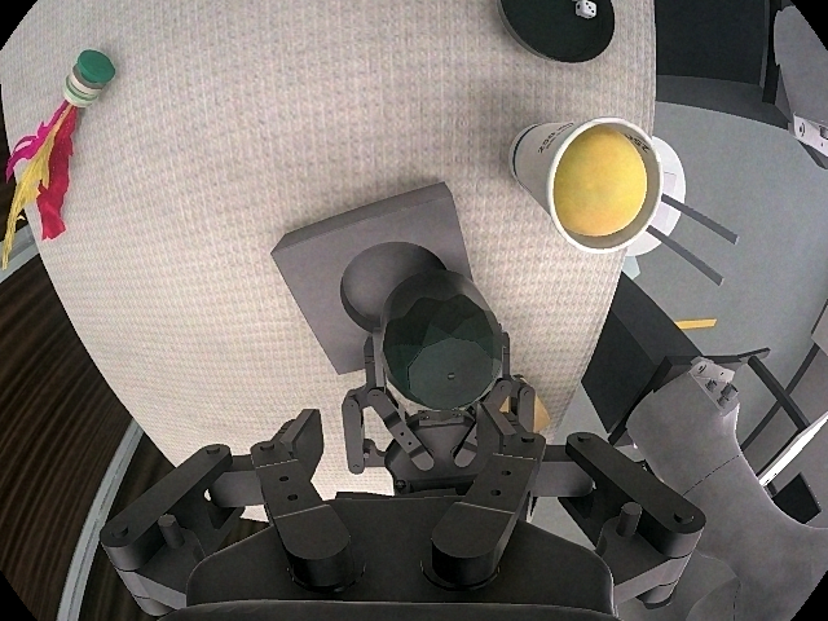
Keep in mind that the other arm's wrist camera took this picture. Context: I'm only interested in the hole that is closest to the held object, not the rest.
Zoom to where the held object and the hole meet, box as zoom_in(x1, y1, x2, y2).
zoom_in(260, 140, 550, 430)
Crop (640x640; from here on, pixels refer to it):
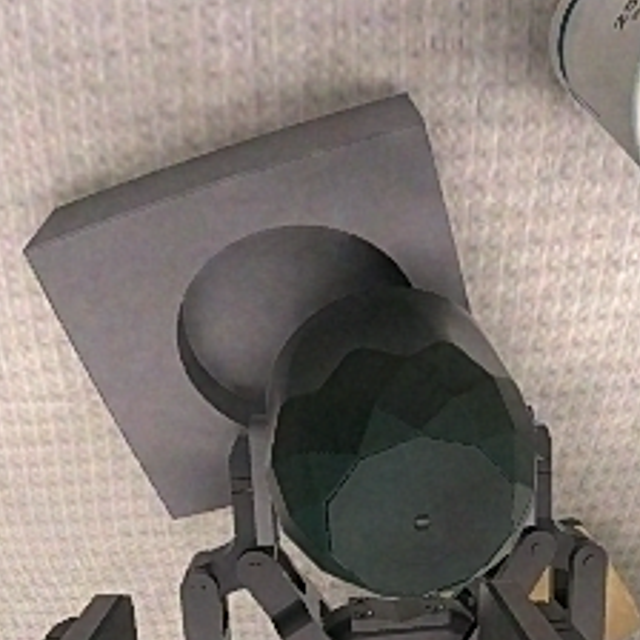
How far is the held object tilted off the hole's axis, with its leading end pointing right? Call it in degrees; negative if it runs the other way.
-1.5
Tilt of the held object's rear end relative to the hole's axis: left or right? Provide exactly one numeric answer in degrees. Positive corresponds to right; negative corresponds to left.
1.5
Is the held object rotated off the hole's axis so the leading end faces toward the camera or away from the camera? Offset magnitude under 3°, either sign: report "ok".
away
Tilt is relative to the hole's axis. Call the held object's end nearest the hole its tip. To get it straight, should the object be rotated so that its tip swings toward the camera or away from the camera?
Toward the camera
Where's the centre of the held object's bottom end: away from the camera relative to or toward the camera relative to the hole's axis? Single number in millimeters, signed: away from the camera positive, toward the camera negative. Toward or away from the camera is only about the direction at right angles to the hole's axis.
20
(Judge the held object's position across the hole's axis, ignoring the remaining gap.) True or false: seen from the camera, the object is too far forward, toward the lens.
False
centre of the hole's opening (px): (300, 340)
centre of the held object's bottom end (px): (388, 402)
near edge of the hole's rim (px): (285, 225)
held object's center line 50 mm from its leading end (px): (411, 486)
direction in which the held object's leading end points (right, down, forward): [-0.06, -0.40, 0.92]
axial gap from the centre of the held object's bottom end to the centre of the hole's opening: 10 mm
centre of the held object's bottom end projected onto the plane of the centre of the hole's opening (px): (385, 385)
